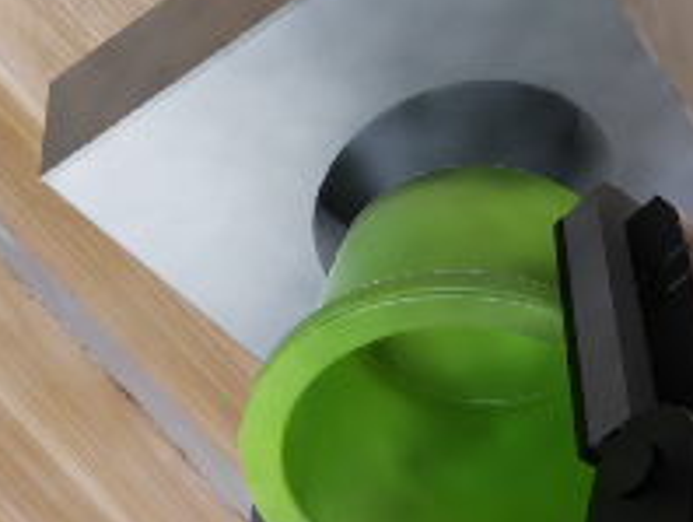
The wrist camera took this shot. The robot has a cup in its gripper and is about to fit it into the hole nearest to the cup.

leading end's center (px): (481, 288)
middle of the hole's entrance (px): (470, 215)
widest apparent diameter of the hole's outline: 313 px
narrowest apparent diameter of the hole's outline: 243 px
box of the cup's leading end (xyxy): [335, 161, 629, 399]
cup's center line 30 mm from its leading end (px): (467, 443)
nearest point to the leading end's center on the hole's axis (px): (484, 255)
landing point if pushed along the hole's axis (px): (467, 248)
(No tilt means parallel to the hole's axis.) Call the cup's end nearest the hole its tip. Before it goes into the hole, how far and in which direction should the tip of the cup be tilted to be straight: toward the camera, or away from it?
8° toward the camera
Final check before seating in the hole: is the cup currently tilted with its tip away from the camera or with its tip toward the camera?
It is tilted with its tip 8° away from the camera.
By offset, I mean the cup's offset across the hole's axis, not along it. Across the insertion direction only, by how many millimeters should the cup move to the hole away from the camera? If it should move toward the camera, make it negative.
-5.5 mm
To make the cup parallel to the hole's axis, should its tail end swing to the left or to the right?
right
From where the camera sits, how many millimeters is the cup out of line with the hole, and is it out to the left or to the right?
1.8 mm, to the left
